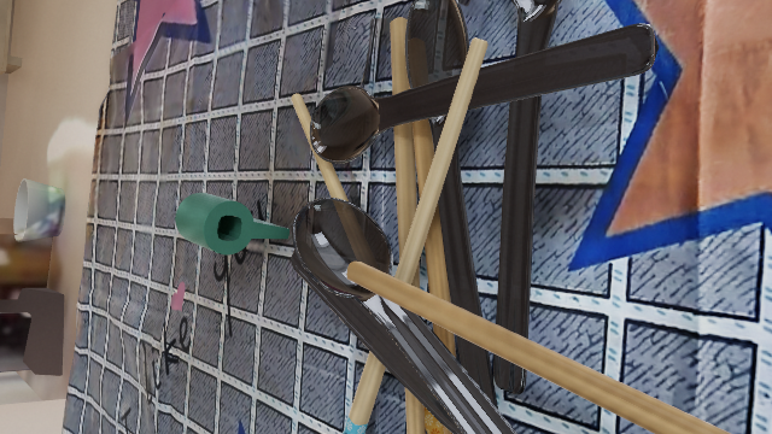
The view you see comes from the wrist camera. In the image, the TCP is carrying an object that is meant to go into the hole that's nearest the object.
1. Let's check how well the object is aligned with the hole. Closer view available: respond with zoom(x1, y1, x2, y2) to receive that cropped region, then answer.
zoom(150, 130, 410, 390)
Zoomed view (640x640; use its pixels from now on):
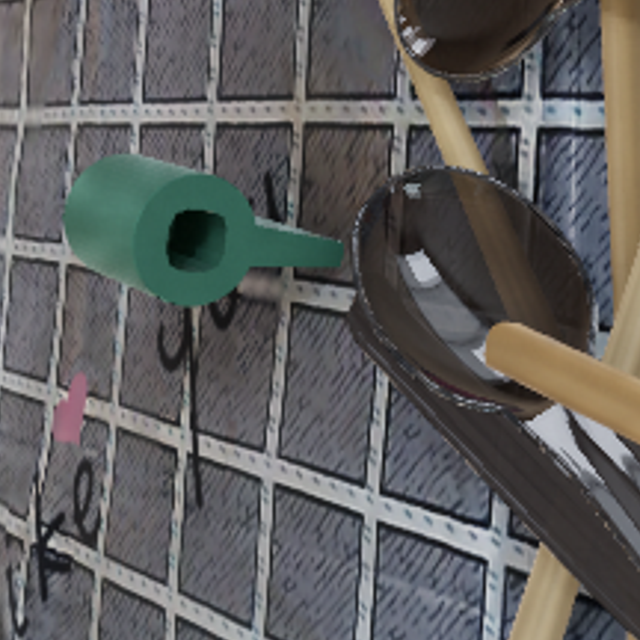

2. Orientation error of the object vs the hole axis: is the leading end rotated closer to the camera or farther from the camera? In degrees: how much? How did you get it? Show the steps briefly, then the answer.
If it were straight, the object would be seen about 38° from end-on
It's seen about 36° from end-on
Its back end leans 38 - 36 = 2° closer to the camera, so its leading end points farther from the camera
Answer: 2 degrees farther

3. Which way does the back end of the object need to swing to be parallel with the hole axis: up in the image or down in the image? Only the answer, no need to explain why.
Up

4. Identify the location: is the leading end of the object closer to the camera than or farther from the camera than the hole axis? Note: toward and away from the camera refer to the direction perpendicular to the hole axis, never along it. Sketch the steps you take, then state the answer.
Leading end at [502, 344], hole at [196, 240]
Gap along the axis ≈ 110.2 mm
Pushed straight in, it lands at [186, 234]
Its miss has a component of 12.1 px closer to the camera
Scale that way ≈ 4.53 px/mm
Offset = 12.1 / 4.53 = 2.7 mm
Answer: Closer

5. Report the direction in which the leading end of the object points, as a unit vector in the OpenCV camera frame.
[-0.57, -0.20, 0.80]
